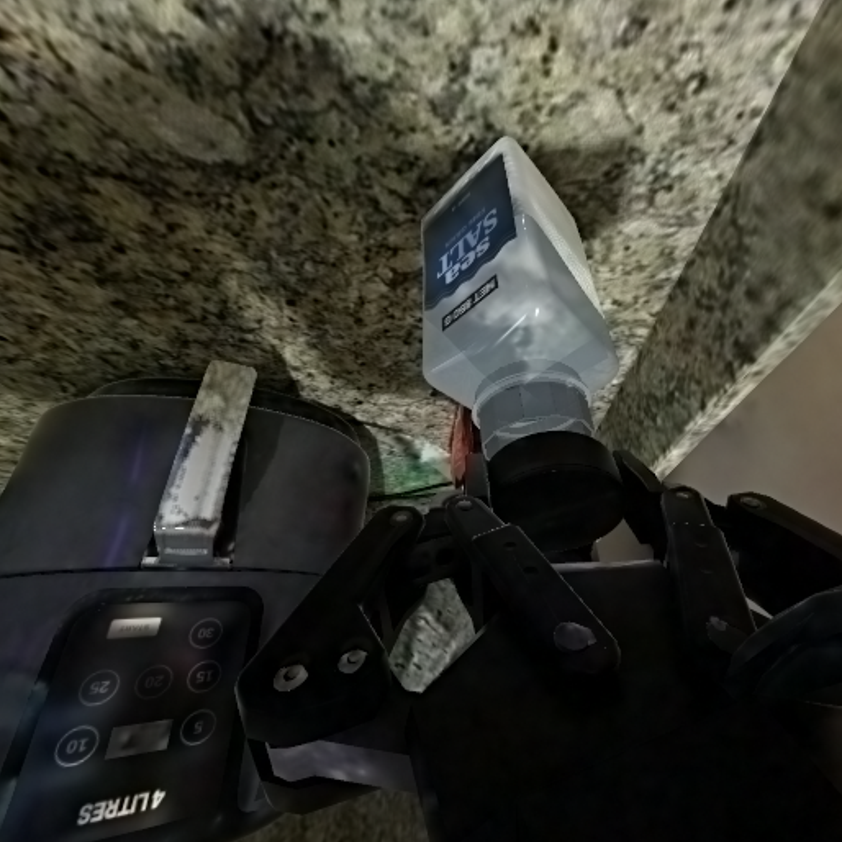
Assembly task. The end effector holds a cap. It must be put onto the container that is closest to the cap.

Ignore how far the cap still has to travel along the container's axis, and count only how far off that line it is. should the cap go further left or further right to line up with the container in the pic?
further left

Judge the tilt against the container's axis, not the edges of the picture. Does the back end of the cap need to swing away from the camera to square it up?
Yes

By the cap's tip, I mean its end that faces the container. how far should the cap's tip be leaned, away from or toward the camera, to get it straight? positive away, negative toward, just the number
-16°

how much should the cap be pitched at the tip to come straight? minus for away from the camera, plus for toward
+16°
